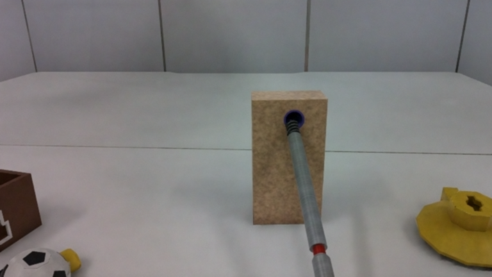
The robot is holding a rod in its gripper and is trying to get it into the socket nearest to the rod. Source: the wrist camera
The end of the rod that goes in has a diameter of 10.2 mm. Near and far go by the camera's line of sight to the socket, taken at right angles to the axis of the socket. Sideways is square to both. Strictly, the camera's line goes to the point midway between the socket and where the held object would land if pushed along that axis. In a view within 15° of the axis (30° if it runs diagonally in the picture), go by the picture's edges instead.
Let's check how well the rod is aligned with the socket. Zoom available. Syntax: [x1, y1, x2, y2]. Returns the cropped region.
[230, 50, 330, 150]
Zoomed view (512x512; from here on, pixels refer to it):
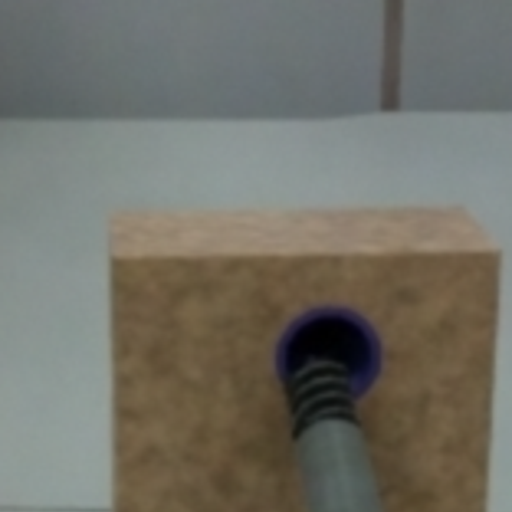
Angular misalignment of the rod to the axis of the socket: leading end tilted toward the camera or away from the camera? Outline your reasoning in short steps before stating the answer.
If it were straight, the rod would be seen about 18° from end-on
It's seen about 40° from end-on
Its rear end leans 40 - 18 = 22° away from the camera, so its leading end points toward the camera
So: Toward
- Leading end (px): [314, 372]
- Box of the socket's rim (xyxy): [285, 316, 371, 399]
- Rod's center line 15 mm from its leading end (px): [328, 436]
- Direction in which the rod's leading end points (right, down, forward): [-0.05, -0.66, 0.75]
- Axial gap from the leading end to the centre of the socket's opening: 4.7 mm
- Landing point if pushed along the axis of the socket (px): [310, 363]
